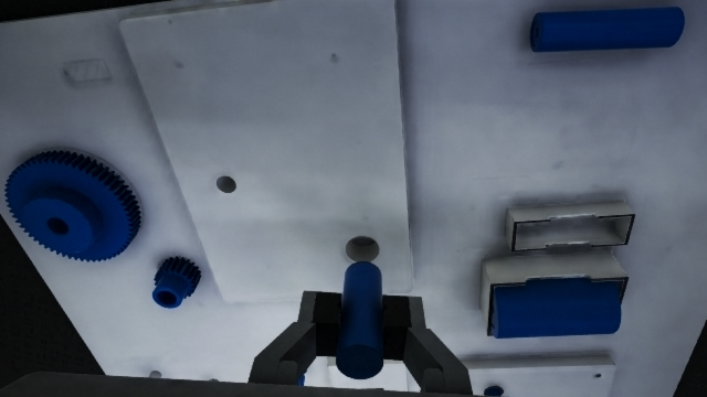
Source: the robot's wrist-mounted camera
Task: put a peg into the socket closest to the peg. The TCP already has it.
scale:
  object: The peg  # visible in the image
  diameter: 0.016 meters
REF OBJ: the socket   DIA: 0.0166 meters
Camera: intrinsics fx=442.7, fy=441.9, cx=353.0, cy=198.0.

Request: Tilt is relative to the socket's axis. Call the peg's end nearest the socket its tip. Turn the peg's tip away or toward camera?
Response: toward

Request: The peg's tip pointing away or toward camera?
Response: away

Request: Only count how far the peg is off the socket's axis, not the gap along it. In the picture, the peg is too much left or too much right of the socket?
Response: Too much right

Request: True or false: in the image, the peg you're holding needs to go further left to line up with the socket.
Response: True

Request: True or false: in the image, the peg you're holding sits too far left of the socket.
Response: False

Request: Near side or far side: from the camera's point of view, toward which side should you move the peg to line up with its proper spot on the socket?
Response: Far side

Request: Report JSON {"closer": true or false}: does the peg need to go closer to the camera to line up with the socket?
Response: {"closer": false}

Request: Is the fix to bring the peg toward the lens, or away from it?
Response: Away from the lens, 10 mm.
